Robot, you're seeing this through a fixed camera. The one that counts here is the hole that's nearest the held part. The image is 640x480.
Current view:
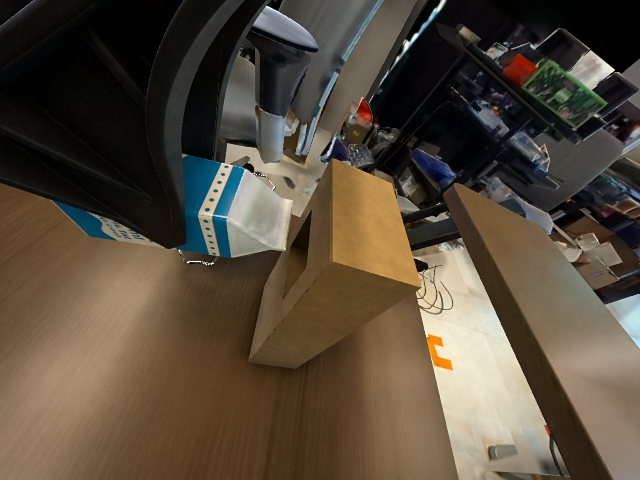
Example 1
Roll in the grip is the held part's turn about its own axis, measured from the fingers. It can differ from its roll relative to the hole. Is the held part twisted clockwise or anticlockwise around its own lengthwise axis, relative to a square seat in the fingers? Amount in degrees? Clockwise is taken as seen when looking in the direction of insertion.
7° clockwise
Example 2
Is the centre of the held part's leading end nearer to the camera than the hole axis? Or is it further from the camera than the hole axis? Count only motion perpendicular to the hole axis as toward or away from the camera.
Further
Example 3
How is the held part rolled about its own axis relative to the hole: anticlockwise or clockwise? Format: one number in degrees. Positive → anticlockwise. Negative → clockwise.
-7
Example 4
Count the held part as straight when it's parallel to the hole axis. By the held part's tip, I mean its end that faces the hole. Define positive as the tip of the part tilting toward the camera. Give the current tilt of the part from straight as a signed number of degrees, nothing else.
6
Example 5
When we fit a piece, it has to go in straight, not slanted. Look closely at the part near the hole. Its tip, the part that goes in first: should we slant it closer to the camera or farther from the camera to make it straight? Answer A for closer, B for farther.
B
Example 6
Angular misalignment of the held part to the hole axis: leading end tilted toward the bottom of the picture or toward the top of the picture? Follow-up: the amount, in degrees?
7° up
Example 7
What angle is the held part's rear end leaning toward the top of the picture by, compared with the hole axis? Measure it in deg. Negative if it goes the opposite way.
-7
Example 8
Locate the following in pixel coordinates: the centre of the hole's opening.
(296, 254)
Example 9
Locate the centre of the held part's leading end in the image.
(290, 224)
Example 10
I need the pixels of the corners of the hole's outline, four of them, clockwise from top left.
(312, 207), (307, 266), (281, 301), (290, 246)
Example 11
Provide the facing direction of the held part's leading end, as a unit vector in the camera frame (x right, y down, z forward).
[0.97, 0.18, 0.18]
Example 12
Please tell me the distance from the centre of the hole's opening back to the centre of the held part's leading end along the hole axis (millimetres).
7.1
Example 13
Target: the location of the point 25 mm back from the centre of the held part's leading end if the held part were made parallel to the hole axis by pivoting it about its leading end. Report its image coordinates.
(248, 210)
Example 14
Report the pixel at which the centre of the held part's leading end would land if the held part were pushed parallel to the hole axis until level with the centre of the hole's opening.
(300, 227)
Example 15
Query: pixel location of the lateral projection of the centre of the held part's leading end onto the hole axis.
(284, 251)
